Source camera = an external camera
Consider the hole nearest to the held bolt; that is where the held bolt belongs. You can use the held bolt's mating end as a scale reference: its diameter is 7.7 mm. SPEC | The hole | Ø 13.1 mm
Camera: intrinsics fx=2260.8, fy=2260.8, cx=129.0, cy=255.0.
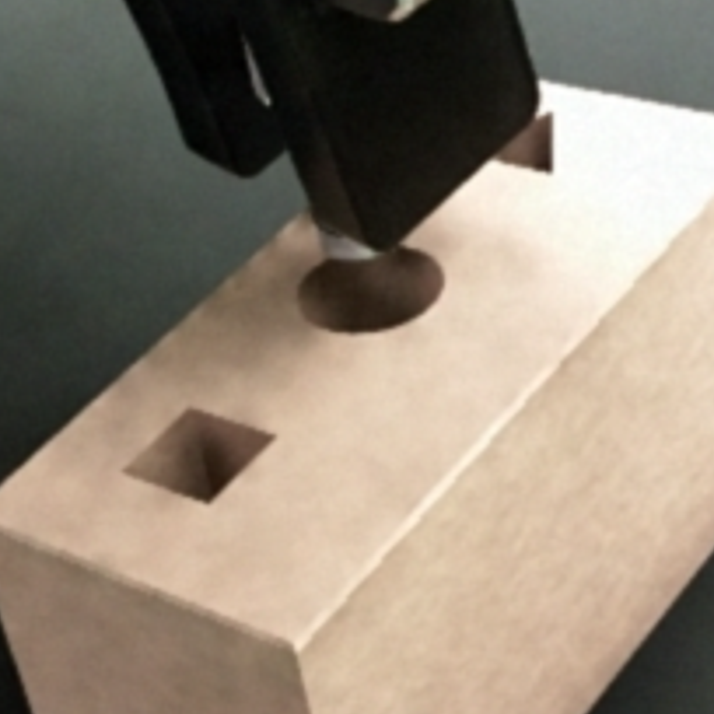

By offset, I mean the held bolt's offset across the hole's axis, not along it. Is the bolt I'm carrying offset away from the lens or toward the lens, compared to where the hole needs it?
It's offset away from the lens.

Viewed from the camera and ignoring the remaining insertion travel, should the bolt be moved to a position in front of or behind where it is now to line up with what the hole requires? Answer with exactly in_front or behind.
in_front
